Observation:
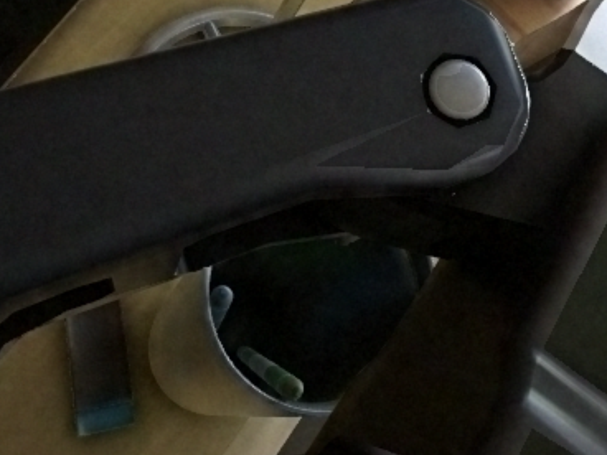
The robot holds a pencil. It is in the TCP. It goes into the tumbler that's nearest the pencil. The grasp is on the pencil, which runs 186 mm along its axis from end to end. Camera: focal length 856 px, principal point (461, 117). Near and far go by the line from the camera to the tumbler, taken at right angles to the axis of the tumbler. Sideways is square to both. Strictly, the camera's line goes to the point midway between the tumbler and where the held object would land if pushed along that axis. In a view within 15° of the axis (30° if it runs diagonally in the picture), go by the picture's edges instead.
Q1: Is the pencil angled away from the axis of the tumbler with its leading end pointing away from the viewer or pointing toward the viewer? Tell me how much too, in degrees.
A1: Can't tell exactly from this view: probably between 48° toward and 9° away. I'd look again from closer, or from another side.
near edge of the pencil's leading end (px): (332, 240)
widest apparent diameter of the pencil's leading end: 22 px
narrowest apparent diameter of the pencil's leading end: 21 px
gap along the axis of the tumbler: 45.0 mm
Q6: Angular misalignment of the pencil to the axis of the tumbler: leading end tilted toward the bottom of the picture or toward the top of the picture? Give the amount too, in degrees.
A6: Unclear from this view: probably between 39° up and 18° down. I'd look again from closer, or from another side.
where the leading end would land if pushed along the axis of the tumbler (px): (299, 263)
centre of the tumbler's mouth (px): (327, 287)
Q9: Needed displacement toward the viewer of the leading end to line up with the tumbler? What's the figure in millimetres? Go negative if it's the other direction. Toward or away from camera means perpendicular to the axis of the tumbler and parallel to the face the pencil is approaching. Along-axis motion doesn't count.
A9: -4.4
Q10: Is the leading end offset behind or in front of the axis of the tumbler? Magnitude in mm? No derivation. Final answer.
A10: in front, 4.4 mm
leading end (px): (341, 235)
